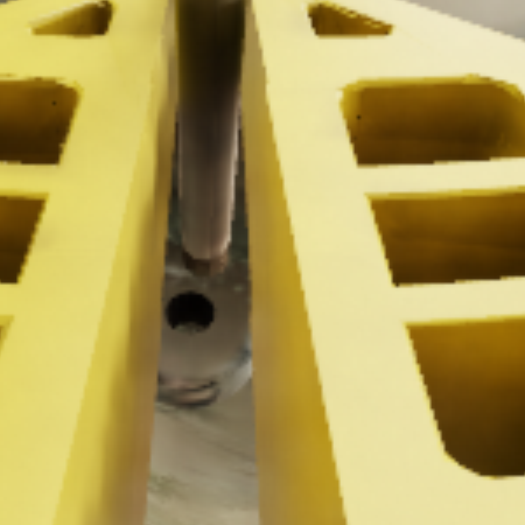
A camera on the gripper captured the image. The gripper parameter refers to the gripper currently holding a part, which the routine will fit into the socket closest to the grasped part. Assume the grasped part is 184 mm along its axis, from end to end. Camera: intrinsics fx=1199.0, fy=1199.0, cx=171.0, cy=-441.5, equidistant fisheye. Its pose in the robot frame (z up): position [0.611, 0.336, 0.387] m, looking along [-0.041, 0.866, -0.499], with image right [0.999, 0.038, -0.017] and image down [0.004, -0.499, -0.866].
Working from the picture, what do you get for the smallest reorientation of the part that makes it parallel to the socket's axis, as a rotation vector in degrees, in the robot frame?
[-8, 0, 0]

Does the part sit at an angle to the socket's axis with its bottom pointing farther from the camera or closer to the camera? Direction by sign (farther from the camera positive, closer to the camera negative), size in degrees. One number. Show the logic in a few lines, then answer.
If it were straight, the part would be seen about 27° from end-on
It's seen about 18° from end-on
Its upper end leans 27 - 18 = 9° closer to the camera, so its bottom points farther from the camera
Answer: 9

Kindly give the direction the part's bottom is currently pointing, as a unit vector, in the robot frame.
[-0.01, 0.15, -0.99]

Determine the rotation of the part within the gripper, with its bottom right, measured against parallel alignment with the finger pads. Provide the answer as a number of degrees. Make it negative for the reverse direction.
0

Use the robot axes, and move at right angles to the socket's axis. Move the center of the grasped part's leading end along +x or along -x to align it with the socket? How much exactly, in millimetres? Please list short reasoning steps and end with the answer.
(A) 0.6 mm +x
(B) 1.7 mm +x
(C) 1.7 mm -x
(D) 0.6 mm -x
Move right ≈ -1.8 mm, along [1.00, 0.03, 0.00]
Move farther from the camera ≈ -3.6 mm, along [-0.03, 1.00, 0.00]
x: -1.8 × 1.0 + -3.6 × -0.03 = -1.7 mm
Answer: C

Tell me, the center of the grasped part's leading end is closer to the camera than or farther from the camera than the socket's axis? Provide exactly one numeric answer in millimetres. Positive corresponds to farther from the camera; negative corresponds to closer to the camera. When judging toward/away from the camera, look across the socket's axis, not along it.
3.6

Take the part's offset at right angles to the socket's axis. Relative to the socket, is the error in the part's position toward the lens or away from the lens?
Away from the lens

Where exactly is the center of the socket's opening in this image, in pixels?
(189, 312)

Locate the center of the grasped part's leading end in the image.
(205, 258)

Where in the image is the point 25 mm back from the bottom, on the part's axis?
(206, 182)

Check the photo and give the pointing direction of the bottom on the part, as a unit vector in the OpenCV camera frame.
[0.02, 0.78, 0.62]

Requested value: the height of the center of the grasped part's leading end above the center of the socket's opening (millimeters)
8.2

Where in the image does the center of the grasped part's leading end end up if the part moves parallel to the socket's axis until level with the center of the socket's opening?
(204, 287)

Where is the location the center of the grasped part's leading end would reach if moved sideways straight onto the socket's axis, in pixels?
(189, 285)

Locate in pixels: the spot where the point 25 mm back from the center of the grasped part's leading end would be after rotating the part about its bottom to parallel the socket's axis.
(206, 151)
